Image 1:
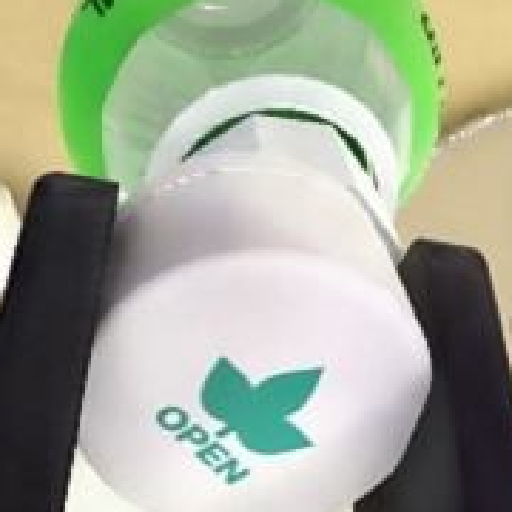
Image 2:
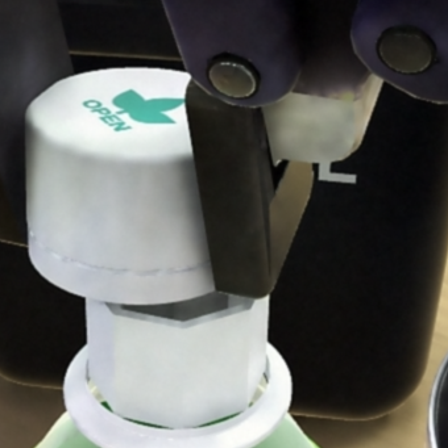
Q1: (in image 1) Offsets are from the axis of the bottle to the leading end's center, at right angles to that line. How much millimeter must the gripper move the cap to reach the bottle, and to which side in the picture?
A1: 5.3 mm to the right
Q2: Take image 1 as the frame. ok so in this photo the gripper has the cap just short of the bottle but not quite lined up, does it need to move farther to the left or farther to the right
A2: farther to the right
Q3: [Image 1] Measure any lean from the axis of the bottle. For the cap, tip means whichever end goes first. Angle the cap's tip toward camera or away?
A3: toward
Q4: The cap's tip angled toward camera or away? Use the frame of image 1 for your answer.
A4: away
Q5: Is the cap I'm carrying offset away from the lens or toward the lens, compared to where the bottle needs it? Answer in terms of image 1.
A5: It's offset toward the lens.
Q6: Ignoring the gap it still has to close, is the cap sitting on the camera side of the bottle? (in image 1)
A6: Yes
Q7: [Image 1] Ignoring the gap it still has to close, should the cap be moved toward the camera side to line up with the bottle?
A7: No
